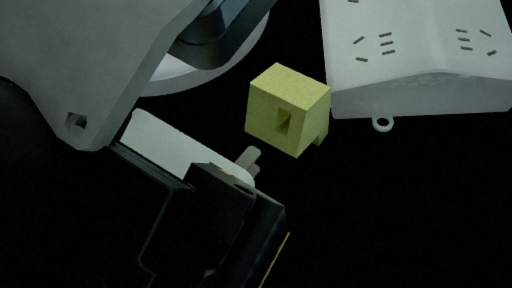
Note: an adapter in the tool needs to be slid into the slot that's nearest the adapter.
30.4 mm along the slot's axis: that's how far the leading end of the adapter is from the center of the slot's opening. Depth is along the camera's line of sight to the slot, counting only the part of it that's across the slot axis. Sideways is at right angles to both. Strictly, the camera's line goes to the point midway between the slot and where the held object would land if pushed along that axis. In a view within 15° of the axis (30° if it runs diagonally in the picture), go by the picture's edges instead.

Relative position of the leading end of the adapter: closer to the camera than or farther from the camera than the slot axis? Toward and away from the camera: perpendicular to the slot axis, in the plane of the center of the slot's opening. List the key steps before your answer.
Leading end at (255, 157), slot at (282, 122)
Gap along the axis ≈ 30.4 mm
Pushed straight in, it lands at (290, 124)
Its miss has a component of 4.2 px closer to the camera
Scale that way ≈ 1.46 px/mm
Offset = 4.2 / 1.46 = 2.9 mm
So: closer
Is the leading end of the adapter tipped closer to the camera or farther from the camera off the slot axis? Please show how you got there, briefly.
If it were straight, the adapter would be seen about 50° from end-on
It's seen about 61° from end-on
Its back end leans 61 - 50 = 11° farther from the camera, so its leading end points closer to the camera
So: closer
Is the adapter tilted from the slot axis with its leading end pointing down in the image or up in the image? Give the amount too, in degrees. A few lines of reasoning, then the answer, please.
Leading end at (255, 157)
10 mm back along its center line: (242, 172)
If it were straight, that would be at (242, 169)
The difference has a component of 2.2 px down in the image
At about 2.3 px/mm, that's 2.2 / 2.3 = 1.0 mm
Its back end leans asin(1.0 / 10) = 6° that way, so its leading end points up in the image
So: up, 6°
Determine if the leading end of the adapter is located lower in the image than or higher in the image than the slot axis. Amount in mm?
lower, 3.3 mm
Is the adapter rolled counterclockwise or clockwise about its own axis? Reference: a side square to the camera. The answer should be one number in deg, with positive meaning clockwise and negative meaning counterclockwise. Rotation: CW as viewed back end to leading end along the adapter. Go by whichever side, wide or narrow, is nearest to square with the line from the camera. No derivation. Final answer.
-21
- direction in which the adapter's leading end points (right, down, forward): [0.56, -0.65, 0.51]
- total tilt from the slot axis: 12°
